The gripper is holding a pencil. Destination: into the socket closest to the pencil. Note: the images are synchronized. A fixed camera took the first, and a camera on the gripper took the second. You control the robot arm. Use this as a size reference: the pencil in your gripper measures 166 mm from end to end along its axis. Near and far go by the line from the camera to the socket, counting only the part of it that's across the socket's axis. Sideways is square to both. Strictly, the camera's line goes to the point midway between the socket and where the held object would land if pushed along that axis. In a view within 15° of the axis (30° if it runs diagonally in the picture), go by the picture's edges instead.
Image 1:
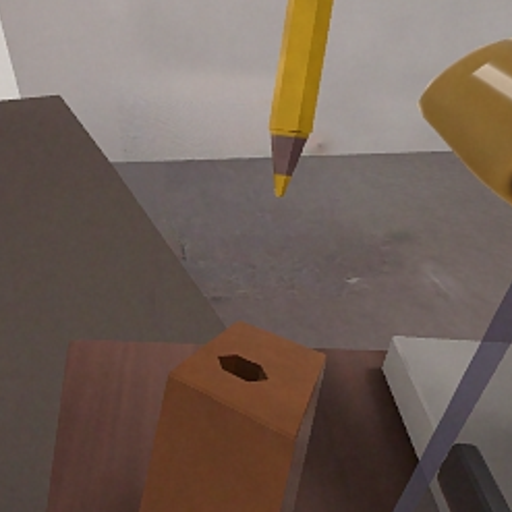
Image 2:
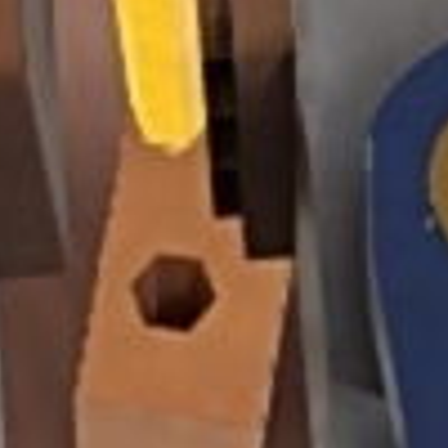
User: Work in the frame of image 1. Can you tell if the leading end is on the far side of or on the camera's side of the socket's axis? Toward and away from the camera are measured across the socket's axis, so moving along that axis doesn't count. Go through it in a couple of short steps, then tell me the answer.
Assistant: Image 1: leading end at [279, 196], socket at [242, 367]
Image 2: leading end at [176, 147], socket at [173, 292]
Let g be the gap along the axis, d the offset away from image 1's camera, and s the offset to the right in image 1
s ≈ 0.0 mm
In image 1 it looks 30.0 mm out along the axis: 0.92 g + 0.39 d = 30.0
In image 2 it looks 13.7 mm out along the axis: 0.34 g + 0.94 d + 0.07 s = 13.7
Solving: g = 31.2 mm, d = 3.3 mm
So: Far side

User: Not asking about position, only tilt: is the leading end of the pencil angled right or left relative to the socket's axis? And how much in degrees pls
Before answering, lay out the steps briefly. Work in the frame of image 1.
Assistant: Leading end at [279, 196]
30 mm back along its center line: [305, 28]
If it were straight, that would be at [313, 35]
The difference has a component of 9.4 px left
At about 6.03 px/mm, that's 9.4 / 6.03 = 1.6 mm
Its back end leans asin(1.6 / 30) = 3° that way, so its leading end points right
So: Right, 3°

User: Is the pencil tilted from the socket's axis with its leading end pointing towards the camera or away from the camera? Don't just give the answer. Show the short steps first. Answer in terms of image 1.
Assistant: If it were straight, the pencil would be seen about 90° from end-on
It's seen about 83° from end-on
Its back end leans 90 - 83 = 7° towards the camera, so its leading end points away from the camera
So: Away
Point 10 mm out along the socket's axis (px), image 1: [254, 312]
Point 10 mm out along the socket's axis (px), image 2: [174, 258]
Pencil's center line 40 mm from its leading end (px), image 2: [160, 8]
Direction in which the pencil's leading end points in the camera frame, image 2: [0.12, 0.23, 0.97]
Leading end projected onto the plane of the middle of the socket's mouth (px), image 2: [171, 263]
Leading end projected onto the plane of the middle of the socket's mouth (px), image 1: [243, 360]
